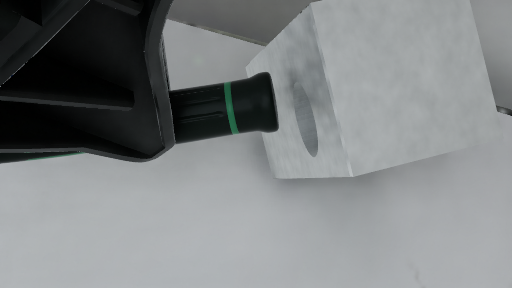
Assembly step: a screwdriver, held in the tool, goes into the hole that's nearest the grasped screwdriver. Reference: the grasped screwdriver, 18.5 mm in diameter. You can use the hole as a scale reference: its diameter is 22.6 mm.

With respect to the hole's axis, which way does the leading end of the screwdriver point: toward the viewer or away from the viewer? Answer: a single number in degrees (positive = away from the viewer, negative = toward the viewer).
-13

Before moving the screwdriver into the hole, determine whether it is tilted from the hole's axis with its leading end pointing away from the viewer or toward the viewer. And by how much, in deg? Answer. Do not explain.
Toward, 13 degrees

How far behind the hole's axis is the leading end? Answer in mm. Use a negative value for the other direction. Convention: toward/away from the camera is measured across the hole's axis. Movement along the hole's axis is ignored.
8

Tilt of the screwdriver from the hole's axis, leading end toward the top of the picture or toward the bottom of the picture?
Down

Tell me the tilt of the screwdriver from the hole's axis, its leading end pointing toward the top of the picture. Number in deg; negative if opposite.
-4
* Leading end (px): (275, 101)
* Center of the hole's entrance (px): (305, 119)
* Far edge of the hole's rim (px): (296, 121)
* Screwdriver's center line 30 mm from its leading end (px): (178, 116)
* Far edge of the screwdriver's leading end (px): (277, 101)
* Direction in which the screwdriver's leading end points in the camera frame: [0.99, -0.15, -0.07]
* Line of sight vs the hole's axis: 77 degrees
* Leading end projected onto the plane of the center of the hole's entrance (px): (293, 96)
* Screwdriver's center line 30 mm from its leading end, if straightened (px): (179, 123)
